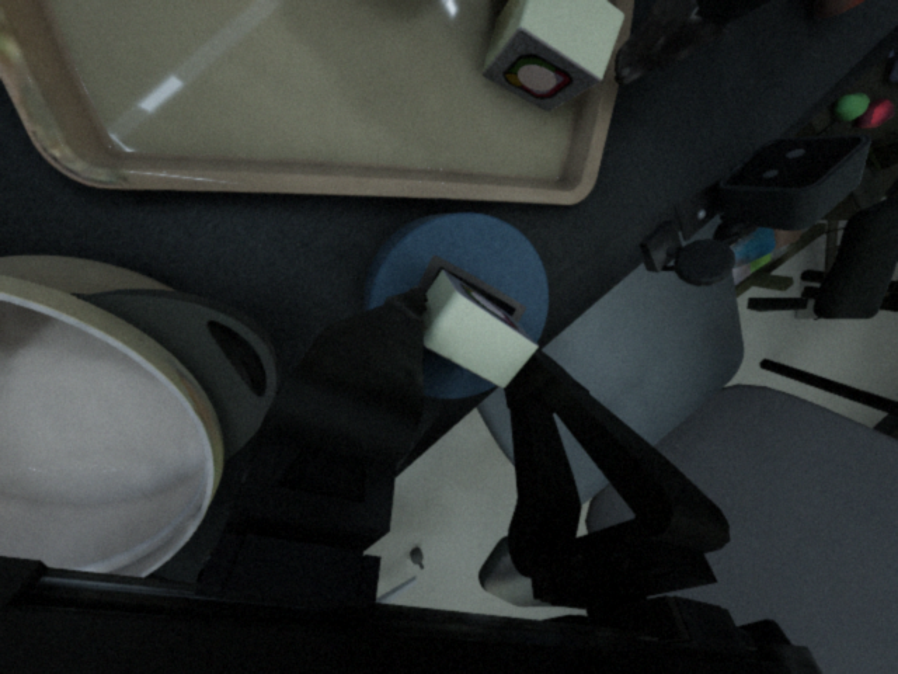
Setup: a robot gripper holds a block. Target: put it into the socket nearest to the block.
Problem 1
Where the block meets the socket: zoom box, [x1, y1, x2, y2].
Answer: [370, 220, 570, 420]
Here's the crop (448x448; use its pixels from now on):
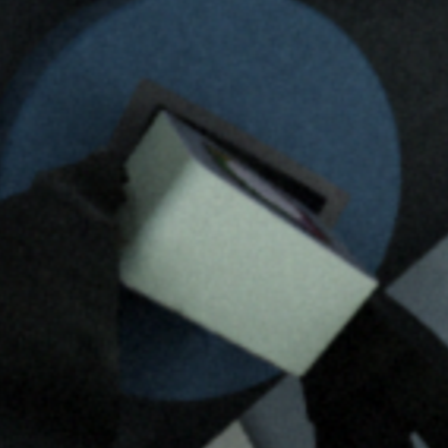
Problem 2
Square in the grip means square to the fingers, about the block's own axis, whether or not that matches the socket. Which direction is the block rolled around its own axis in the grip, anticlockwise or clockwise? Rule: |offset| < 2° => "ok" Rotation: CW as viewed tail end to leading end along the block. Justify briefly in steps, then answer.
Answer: Across its leading end, its midline runs from (176, 248) to (239, 160)
Square in the fingers, that would run from (181, 251) to (234, 157)
So it's rolled about 7° clockwise
=> Clockwise
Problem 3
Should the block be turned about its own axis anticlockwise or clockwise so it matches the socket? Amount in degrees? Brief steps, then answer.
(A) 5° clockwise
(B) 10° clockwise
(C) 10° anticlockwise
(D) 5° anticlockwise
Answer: Across its leading end, its midline runs from (176, 248) to (239, 160)
Matched to the socket, that would run from (179, 250) to (235, 157)
So it's rolled about 5° clockwise
=> D
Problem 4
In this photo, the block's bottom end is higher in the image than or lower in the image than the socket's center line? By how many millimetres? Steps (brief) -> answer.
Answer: Leading end at (207, 205), socket at (216, 212)
Gap along the axis ≈ 3.8 mm
Pushed straight in, it lands at (200, 200)
Its miss has a component of 13.7 px toward the top of the picture
Scale that way ≈ 4.83 px/mm
Offset = 13.7 / 4.83 = 2.8 mm
=> Higher, 2.8 mm
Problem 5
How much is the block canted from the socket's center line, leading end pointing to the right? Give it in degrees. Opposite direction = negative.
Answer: 9
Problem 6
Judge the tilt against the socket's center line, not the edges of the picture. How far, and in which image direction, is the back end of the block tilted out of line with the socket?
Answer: 9° to the left
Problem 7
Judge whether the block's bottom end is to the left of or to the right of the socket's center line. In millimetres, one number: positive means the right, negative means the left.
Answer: -3.3
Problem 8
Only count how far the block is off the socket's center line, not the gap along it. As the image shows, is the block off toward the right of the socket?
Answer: No
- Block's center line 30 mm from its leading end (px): (243, 268)
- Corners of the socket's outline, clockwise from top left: (157, 101), (329, 196), (266, 307), (91, 230)
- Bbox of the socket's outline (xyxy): [91, 101, 329, 307]
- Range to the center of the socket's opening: 14.4 cm
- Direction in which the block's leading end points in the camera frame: [-0.15, -0.40, 0.90]
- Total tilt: 9°
